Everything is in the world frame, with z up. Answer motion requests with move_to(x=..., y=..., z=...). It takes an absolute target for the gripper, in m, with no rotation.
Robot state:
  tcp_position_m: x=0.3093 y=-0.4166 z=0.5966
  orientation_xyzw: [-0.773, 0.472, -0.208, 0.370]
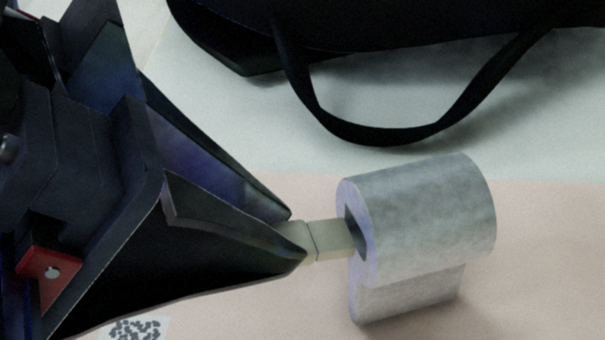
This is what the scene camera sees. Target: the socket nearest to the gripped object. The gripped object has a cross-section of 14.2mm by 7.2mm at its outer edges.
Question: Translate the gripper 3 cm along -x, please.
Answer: move_to(x=0.2793, y=-0.4166, z=0.5966)
